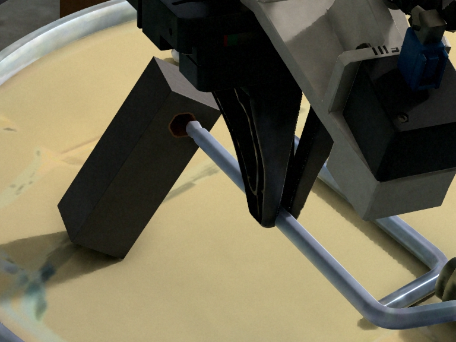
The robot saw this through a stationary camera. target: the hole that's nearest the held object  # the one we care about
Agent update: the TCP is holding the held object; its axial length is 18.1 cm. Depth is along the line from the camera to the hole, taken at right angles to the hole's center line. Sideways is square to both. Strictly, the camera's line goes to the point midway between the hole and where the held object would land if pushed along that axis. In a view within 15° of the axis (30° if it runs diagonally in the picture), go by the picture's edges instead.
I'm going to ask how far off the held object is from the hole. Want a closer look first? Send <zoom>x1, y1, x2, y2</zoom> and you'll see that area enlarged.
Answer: <zoom>130, 70, 240, 180</zoom>
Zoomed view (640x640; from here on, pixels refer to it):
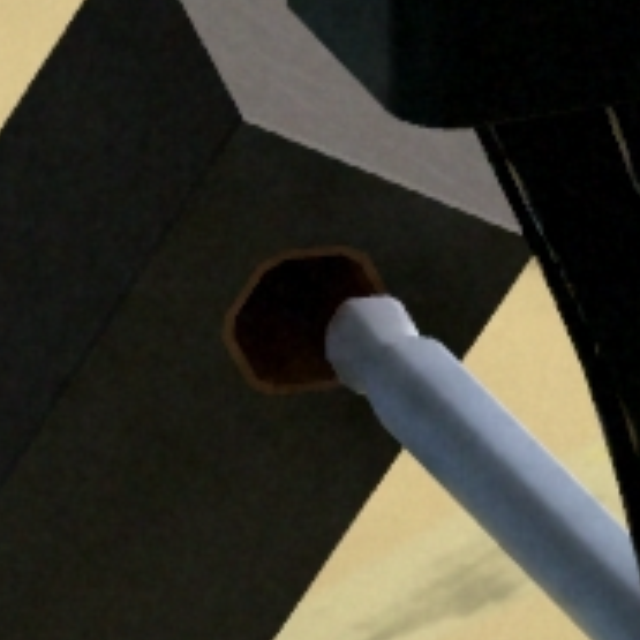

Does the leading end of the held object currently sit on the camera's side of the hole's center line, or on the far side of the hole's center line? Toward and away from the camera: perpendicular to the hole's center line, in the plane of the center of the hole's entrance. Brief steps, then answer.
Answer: Leading end at (357, 328), hole at (308, 320)
Gap along the axis ≈ 6.8 mm
Pushed straight in, it lands at (330, 279)
Its miss has a component of 25.4 px towards the camera
Scale that way ≈ 10.8 px/mm
Offset = 25.4 / 10.8 = 2.4 mm
Final answer: camera's side

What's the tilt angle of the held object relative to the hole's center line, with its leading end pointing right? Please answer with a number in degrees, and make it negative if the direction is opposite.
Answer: -9

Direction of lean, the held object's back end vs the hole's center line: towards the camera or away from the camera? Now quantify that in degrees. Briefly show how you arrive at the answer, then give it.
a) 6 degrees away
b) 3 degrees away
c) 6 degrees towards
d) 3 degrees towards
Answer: Leading end at (357, 328)
30 mm back along its center line: (514, 486)
If it were straight, that would be at (477, 553)
The difference has a component of 36.9 px towards the camera
At about 11.03 px/mm, that's 36.9 / 11.03 = 3.3 mm
Its back end leans asin(3.3 / 30) = 6° that way, so its leading end points away from the camera
Final answer: c
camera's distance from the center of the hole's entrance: 66.7 cm
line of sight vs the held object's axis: 32 degrees
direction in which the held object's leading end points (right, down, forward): [-0.39, -0.40, 0.83]
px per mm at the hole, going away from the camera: 10.8
